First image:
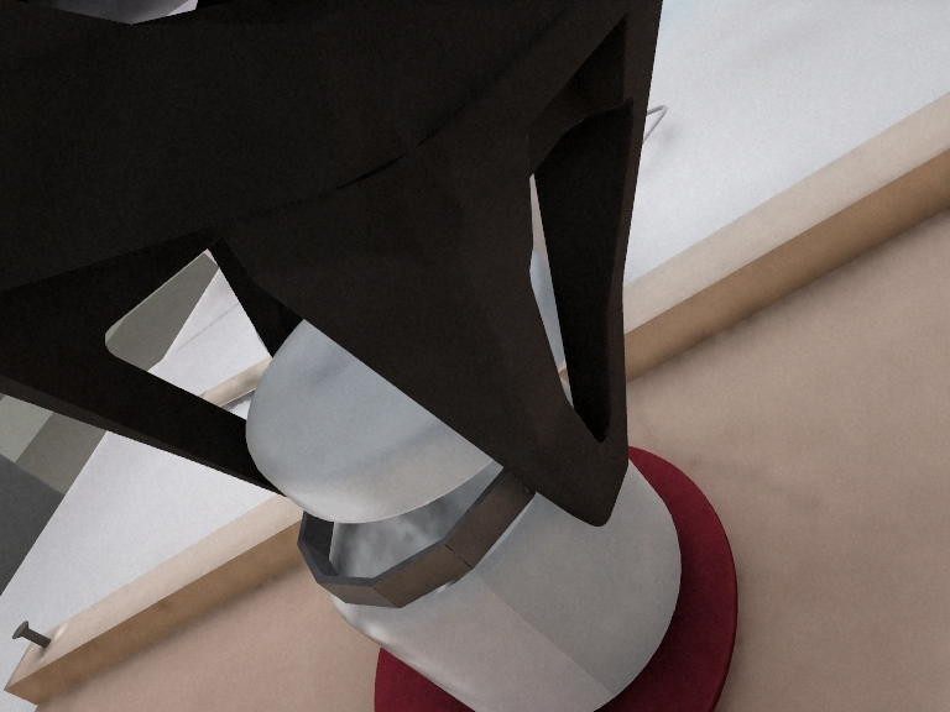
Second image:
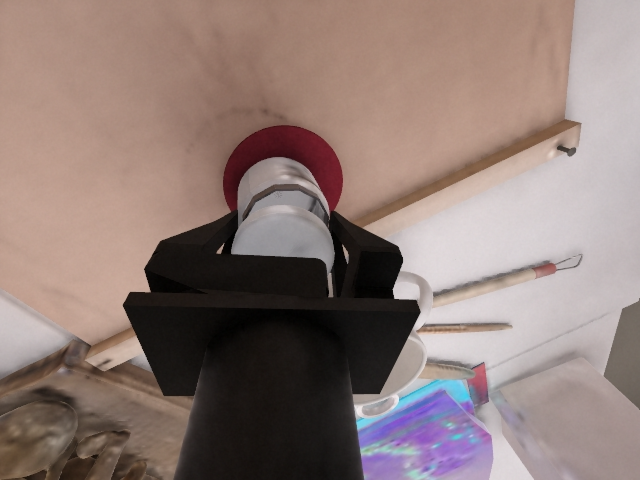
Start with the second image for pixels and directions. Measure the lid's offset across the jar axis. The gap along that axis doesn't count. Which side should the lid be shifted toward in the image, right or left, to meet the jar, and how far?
Right, 4.7 mm
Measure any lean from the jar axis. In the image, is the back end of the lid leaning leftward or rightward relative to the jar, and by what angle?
Leftward, 8.2°
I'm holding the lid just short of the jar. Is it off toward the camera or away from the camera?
It's off away from the camera.
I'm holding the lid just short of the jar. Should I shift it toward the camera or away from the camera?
I should shift it toward the camera.
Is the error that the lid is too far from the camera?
Yes
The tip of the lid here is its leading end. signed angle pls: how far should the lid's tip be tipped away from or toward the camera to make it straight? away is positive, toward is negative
-2.6°
